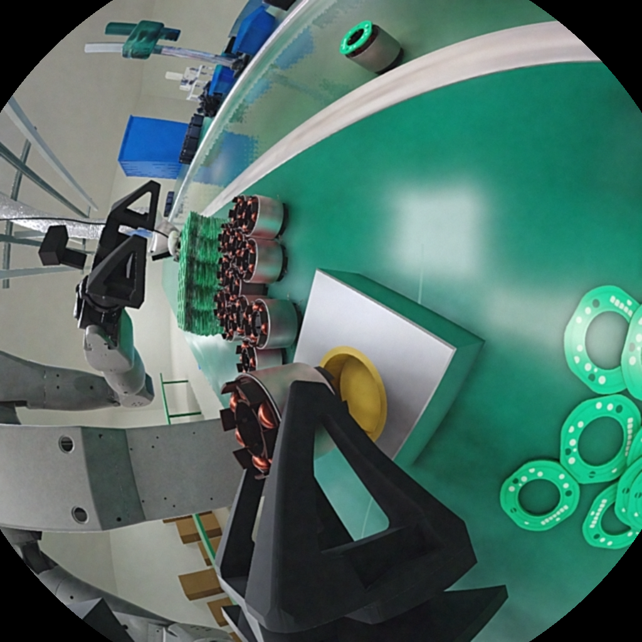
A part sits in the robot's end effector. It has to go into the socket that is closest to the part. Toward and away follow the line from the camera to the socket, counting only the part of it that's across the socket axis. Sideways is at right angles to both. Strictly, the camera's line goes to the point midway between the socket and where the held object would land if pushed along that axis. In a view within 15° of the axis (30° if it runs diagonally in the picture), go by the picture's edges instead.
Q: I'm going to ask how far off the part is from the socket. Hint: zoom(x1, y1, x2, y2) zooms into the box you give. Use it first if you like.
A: zoom(230, 260, 460, 490)
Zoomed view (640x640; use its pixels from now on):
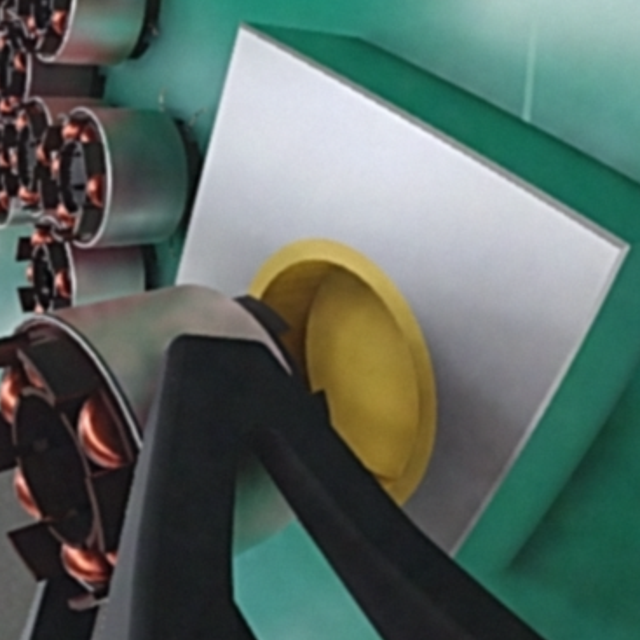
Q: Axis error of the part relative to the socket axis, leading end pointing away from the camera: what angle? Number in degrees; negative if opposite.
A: 5
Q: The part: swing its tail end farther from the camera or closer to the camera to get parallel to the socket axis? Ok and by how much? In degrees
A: Farther, 5°
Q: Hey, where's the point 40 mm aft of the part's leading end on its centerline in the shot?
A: [32, 475]
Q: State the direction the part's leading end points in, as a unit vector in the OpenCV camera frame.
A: [0.73, -0.07, 0.68]
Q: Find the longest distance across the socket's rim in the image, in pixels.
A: 248 px
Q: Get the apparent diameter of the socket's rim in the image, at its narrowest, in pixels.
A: 163 px
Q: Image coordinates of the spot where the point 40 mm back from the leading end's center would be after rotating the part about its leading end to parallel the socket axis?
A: [18, 451]
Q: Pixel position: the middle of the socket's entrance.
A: [322, 384]
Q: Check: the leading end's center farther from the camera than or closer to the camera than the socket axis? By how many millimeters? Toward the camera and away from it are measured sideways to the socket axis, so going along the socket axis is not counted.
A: Closer, 3.2 mm
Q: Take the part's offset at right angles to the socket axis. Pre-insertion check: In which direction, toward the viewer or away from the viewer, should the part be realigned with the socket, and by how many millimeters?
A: Away from the viewer, 3.2 mm
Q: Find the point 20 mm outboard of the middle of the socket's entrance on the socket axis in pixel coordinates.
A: [237, 405]
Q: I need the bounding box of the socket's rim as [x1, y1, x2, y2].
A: [248, 259, 417, 503]
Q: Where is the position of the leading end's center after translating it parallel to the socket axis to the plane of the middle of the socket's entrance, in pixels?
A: [333, 381]
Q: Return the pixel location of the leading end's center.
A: [242, 404]
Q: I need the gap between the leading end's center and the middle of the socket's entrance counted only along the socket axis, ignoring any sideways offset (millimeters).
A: 21.1 mm
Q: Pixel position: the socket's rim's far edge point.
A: [253, 401]
